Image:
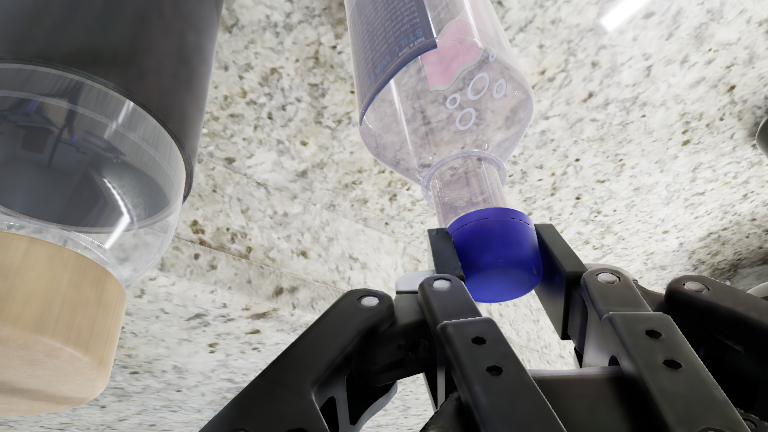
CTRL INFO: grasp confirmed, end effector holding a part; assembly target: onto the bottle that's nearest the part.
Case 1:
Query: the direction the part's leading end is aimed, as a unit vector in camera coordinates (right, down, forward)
[-0.02, -0.80, 0.60]
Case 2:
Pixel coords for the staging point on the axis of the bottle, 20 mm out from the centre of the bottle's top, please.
(490, 277)
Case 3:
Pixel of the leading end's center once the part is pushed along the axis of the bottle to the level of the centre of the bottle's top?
(485, 222)
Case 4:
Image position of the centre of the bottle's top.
(476, 227)
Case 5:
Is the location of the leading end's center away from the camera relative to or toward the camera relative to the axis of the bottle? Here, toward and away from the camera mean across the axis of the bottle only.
Toward
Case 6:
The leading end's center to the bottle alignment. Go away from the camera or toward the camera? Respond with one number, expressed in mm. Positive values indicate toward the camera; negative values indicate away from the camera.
-1.6
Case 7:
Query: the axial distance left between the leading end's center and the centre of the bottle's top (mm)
4.7 mm
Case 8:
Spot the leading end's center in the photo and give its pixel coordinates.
(488, 233)
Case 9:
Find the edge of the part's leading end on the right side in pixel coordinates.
(533, 225)
